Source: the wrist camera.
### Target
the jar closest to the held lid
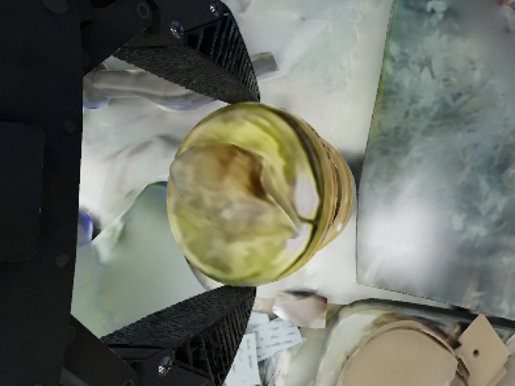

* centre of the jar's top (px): [277, 192]
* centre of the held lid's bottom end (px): [255, 192]
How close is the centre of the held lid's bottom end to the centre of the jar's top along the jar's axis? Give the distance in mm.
Unclear when looking along the axis: about 37 to 62 mm. A side view would settle it.
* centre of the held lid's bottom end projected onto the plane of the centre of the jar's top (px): [277, 193]
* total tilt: 20 deg
